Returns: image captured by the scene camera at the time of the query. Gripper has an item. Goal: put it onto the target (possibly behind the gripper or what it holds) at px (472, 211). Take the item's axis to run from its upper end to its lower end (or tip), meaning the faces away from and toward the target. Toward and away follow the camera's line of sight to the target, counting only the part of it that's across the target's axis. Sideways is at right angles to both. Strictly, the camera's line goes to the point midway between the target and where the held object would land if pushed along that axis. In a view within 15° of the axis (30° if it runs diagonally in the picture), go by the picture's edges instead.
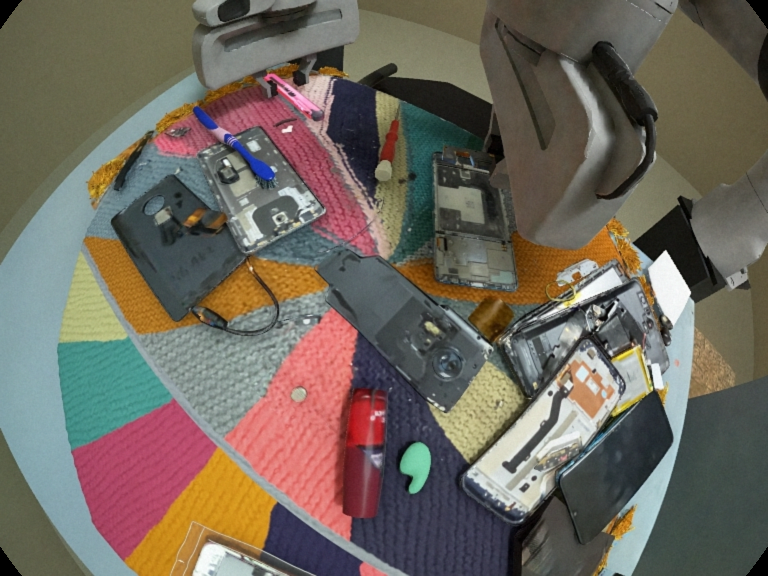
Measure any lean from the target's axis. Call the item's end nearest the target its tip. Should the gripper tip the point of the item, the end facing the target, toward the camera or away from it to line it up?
Toward the camera
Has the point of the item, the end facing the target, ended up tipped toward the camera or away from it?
Away from it
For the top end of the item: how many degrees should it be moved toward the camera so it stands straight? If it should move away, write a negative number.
-3°
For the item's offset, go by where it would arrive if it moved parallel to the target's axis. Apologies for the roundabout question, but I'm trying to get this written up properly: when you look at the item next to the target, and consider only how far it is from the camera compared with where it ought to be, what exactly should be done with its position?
Move it farther from the camera
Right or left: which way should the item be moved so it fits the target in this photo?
right
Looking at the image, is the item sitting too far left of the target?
Yes
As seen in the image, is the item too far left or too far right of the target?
Too far left
